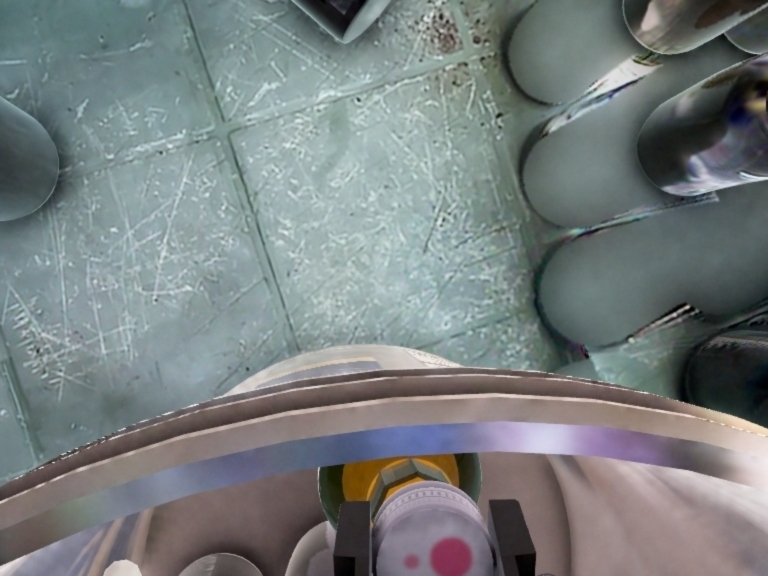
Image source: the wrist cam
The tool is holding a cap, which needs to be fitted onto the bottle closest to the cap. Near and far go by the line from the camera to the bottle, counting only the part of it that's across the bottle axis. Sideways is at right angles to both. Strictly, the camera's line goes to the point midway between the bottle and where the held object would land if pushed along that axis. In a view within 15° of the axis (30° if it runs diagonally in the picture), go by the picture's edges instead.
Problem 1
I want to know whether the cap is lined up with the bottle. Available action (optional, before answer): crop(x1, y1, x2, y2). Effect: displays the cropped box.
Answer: crop(340, 396, 520, 576)
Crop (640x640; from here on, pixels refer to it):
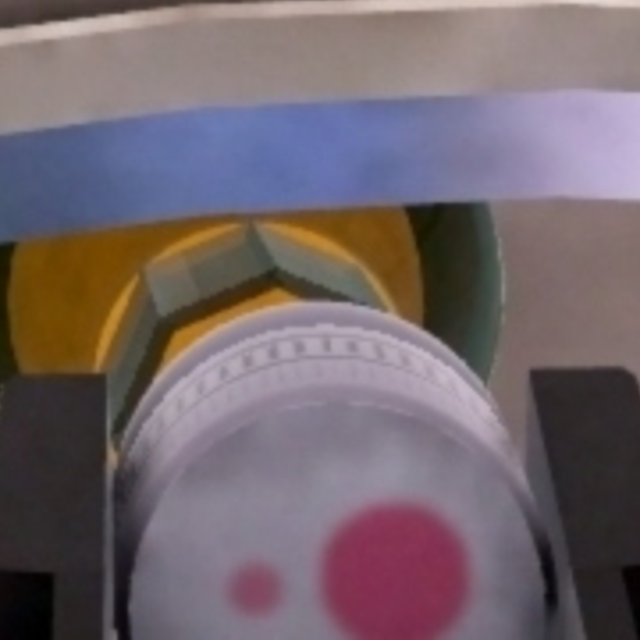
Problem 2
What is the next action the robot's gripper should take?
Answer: Swing the cap's tail end 5.0° right, pivoting on its leading end. Shift the cap 5.0 mm to the near side. Then slide it straight on.
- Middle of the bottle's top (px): (274, 434)
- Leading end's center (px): (316, 505)
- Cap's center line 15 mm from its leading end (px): (333, 588)
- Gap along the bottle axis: 2.8 mm
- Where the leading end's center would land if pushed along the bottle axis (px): (310, 492)
